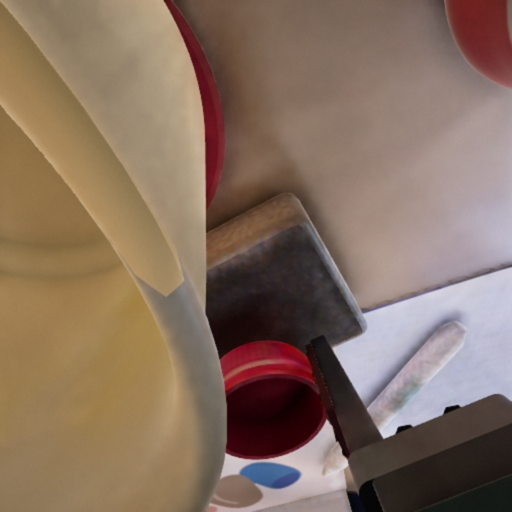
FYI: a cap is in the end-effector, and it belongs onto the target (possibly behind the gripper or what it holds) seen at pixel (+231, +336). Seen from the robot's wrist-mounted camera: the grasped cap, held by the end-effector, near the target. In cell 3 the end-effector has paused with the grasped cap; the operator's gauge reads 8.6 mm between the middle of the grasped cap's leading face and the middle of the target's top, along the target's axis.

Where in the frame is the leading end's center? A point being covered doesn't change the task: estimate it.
(260, 379)
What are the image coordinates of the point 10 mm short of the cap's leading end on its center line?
(265, 401)
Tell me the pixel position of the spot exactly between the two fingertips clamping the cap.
(261, 388)
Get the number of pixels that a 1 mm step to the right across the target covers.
2.8
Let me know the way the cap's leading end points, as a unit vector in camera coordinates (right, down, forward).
[-0.14, -0.44, 0.89]
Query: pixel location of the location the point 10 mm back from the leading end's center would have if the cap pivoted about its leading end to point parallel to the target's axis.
(264, 404)
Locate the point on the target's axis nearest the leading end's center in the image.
(233, 355)
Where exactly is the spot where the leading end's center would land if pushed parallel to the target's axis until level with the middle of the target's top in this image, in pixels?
(257, 360)
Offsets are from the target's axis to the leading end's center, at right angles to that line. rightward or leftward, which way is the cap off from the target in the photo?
rightward
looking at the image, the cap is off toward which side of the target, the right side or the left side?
the right side
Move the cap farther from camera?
No
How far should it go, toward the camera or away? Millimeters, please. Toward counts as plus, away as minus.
+16.3 mm
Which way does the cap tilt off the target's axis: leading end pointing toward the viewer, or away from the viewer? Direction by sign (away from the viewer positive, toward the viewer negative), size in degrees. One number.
8.9
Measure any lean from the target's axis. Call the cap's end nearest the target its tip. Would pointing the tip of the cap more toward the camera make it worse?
No
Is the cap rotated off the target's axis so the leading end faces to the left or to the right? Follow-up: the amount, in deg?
1.2 deg left
